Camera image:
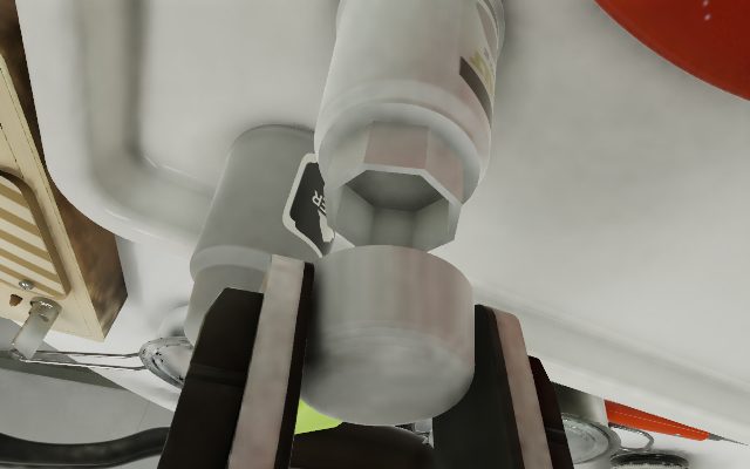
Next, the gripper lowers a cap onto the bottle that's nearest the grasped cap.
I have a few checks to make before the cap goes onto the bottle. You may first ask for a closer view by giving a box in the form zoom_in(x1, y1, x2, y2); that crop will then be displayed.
zoom_in(200, 70, 590, 460)
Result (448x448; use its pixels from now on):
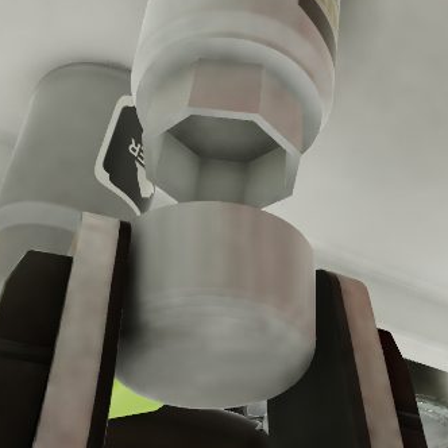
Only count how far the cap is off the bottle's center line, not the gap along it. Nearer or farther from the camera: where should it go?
nearer
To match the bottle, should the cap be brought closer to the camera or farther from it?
Closer
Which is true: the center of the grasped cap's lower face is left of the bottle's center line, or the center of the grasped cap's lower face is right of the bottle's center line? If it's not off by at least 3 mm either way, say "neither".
neither
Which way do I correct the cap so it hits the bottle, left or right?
left
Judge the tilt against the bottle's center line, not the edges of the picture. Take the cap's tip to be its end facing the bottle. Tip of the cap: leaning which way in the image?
Left
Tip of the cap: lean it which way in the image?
Right
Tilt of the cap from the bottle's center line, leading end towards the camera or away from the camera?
away
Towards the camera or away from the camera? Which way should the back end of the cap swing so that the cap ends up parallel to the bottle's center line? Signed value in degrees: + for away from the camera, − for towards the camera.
5
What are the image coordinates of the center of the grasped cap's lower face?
(207, 272)
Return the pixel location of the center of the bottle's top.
(219, 167)
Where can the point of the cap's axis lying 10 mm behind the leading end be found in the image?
(207, 332)
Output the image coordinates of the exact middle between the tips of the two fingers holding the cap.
(203, 279)
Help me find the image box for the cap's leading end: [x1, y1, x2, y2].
[100, 201, 314, 326]
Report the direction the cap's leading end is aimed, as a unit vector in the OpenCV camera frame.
[0.01, -0.73, 0.69]
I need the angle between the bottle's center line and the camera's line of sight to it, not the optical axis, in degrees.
49
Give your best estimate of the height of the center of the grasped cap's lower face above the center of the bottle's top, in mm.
15.8
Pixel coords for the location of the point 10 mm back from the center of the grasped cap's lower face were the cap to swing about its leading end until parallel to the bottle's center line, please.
(198, 334)
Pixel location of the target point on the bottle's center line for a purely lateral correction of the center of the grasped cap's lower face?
(206, 250)
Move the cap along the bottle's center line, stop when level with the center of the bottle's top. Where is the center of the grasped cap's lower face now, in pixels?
(219, 191)
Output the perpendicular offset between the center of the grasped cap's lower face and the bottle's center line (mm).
6.2
